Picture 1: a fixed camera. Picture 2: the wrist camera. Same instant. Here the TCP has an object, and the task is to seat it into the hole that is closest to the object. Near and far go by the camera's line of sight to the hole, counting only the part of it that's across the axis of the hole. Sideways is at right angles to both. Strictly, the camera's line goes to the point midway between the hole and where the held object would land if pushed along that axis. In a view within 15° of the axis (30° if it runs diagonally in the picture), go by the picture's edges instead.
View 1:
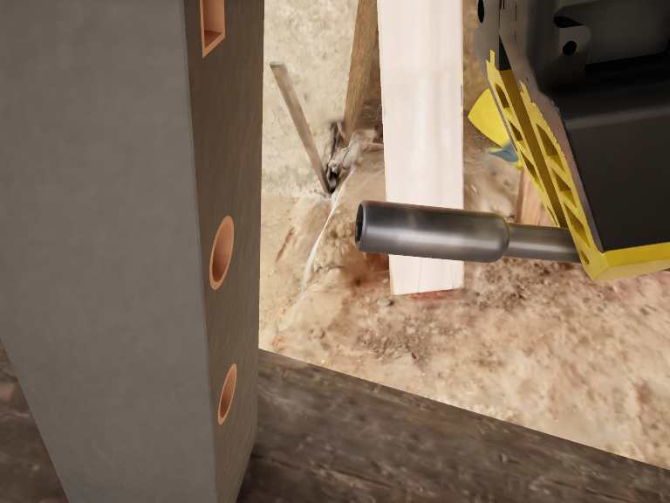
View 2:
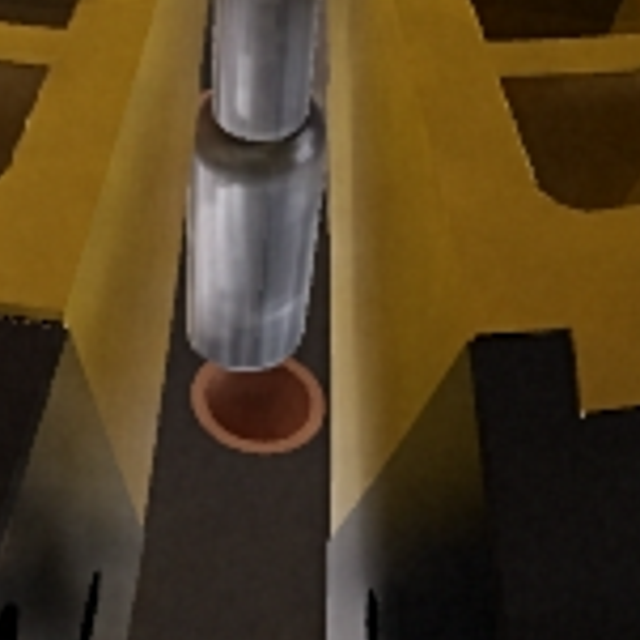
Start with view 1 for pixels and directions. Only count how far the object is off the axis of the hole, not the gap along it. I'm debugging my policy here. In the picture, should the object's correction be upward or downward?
Downward
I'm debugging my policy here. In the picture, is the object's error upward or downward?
Upward
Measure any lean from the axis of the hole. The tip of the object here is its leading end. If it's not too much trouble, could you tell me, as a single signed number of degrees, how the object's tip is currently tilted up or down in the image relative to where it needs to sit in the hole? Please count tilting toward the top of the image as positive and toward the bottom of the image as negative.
-6°
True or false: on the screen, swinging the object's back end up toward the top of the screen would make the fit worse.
True
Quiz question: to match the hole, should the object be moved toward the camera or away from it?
Toward it
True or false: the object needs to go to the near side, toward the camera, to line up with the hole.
True
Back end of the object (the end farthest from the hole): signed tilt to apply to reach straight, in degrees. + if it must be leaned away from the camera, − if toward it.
-11°
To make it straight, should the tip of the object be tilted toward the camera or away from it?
The tip should be tilted 11° away from the camera.
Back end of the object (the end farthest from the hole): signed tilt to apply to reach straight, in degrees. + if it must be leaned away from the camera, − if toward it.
-11°
